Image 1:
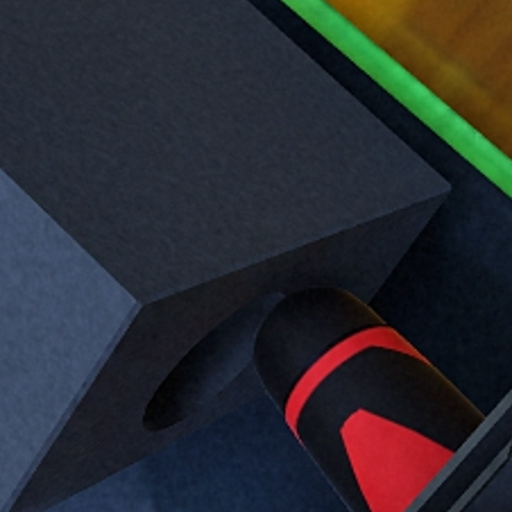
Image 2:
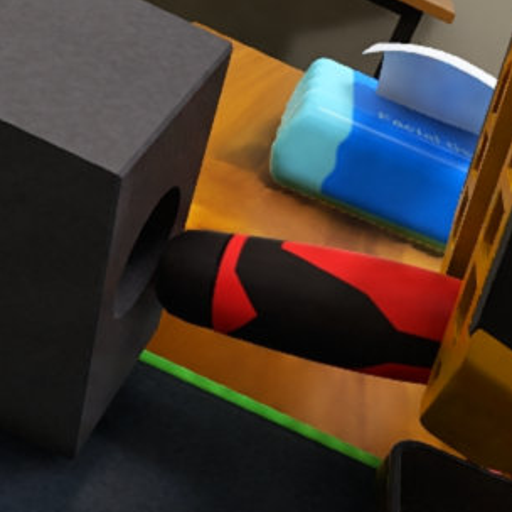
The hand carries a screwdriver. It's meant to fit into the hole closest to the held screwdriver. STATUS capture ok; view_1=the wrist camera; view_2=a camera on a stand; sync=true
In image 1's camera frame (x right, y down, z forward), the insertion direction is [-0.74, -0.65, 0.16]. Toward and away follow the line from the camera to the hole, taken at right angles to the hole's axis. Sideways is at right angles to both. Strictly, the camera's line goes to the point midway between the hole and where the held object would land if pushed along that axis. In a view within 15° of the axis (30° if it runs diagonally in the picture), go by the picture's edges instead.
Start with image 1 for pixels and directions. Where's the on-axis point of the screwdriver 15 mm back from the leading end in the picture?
(353, 390)
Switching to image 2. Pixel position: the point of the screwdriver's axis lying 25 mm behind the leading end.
(293, 298)
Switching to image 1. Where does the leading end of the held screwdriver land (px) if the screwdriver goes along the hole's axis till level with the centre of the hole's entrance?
(282, 308)
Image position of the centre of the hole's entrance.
(216, 362)
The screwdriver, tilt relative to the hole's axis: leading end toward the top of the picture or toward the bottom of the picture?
Up
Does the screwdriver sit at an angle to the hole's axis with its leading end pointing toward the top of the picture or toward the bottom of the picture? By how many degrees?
5.1 deg up
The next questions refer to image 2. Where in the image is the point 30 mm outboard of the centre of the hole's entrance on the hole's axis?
(311, 329)
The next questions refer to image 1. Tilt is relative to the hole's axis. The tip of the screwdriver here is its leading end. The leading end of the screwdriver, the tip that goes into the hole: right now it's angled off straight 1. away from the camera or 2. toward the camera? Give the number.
1
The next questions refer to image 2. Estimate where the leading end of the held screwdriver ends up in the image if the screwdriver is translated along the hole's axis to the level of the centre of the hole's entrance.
(155, 265)
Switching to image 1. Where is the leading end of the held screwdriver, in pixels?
(286, 313)
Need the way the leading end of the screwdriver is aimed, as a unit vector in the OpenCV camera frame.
[-0.67, -0.63, 0.39]
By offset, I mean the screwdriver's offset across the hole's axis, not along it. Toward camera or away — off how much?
3.9 mm away from the camera.
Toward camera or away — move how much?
3.9 mm toward the camera.
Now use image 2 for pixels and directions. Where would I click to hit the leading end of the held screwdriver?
(160, 267)
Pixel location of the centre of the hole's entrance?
(148, 252)
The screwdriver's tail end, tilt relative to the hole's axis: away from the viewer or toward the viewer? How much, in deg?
8.0 deg toward
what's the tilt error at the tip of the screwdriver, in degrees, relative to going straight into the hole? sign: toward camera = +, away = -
-8.0°
